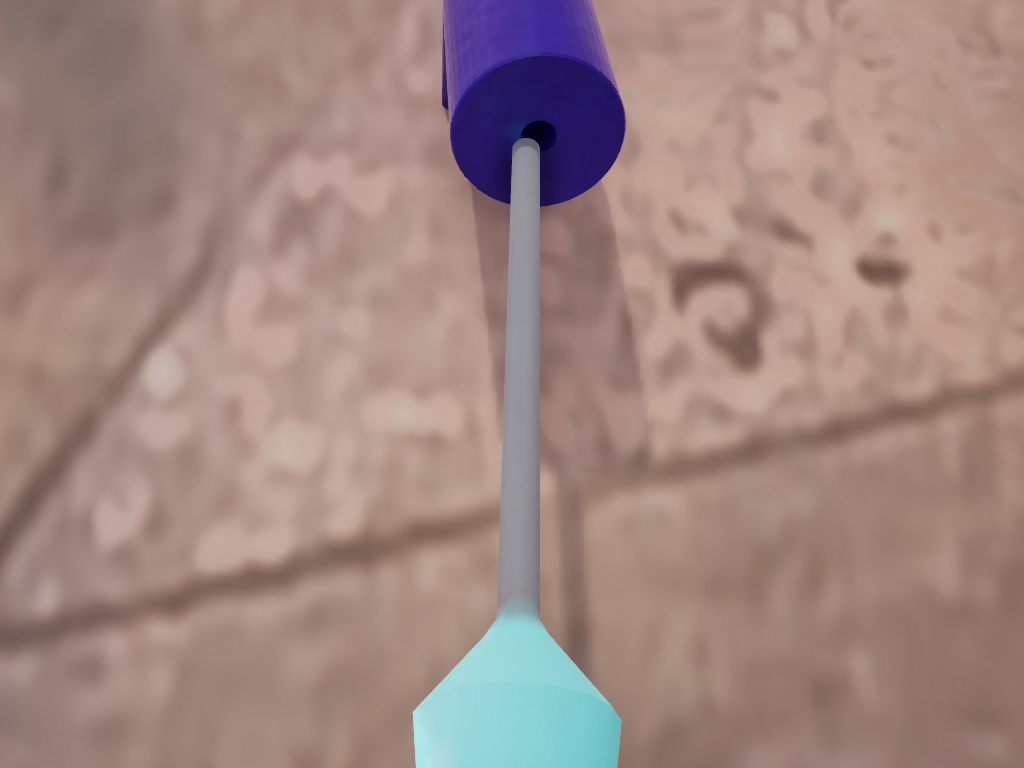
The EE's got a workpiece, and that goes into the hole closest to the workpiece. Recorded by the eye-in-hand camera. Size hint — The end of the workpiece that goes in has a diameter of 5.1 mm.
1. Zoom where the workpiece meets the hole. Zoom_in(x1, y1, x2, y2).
zoom_in(470, 70, 620, 220)
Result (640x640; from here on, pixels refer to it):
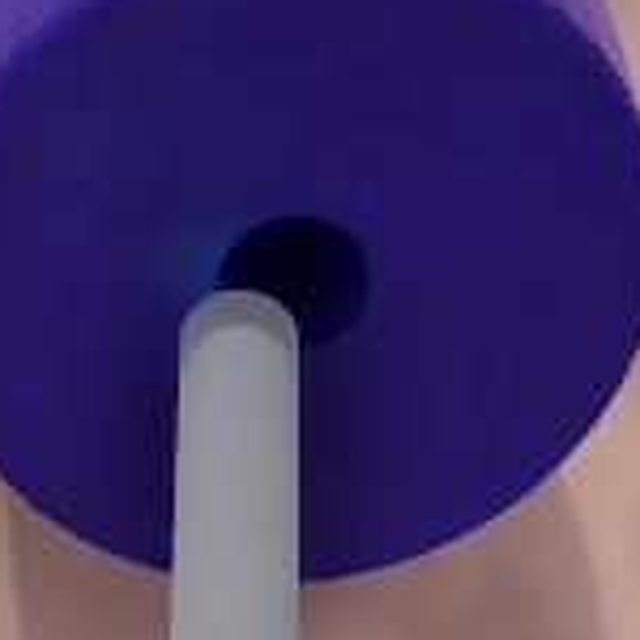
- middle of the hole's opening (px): (293, 284)
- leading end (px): (239, 340)
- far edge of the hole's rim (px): (303, 350)
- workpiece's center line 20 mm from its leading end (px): (234, 631)
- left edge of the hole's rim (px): (215, 298)
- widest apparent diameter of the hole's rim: 156 px
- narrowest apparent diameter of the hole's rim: 133 px
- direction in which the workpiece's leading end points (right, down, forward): [0.02, -0.76, 0.65]
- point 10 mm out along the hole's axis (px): (315, 416)
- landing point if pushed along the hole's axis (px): (233, 298)
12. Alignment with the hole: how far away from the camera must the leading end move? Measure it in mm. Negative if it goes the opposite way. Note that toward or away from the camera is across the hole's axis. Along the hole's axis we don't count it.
0
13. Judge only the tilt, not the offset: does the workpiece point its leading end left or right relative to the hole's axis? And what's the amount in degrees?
right, 6°
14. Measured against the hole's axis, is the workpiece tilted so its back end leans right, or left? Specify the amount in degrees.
left, 6°
